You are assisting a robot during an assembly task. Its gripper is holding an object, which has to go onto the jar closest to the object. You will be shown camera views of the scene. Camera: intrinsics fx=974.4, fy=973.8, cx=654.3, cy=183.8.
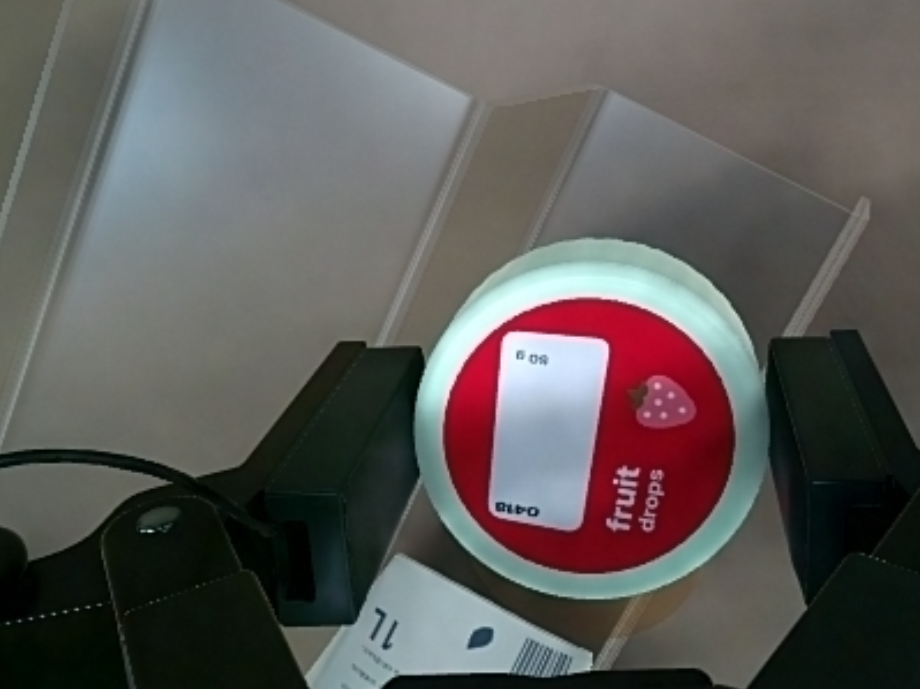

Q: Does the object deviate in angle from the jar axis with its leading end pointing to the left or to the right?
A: left
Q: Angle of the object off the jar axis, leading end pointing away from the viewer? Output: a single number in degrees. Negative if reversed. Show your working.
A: If it were straight, the object would be seen about 28° from end-on
It's seen about 22° from end-on
Its rear end leans 28 - 22 = 6° toward the viewer, so its leading end points away from the viewer
Answer: 6
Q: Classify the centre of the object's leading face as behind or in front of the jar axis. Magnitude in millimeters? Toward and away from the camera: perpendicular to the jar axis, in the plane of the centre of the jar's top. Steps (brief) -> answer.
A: Leading end at x=598, y=396, jar at x=581, y=531
Gap along the axis ≈ 9.5 mm
Pushed straight on, it lands at x=607, y=372
Its miss has a component of 156.6 px toward the viewer
Scale that way ≈ 4.85 px/mm
Offset = 156.6 / 4.85 = 32.3 mm
Answer: 32.3 mm in front
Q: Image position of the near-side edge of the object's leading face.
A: x=652, y=246
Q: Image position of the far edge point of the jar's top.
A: x=543, y=630
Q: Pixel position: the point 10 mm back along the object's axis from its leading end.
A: x=594, y=419
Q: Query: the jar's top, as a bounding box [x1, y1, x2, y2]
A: [460, 415, 707, 640]
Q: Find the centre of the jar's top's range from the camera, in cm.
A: 19.5 cm
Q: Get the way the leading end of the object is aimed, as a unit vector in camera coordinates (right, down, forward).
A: [0.00, -0.16, 0.99]
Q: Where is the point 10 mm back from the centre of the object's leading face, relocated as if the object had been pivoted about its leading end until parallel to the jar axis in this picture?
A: x=586, y=423
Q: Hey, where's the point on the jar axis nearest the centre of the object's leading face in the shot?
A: x=571, y=561
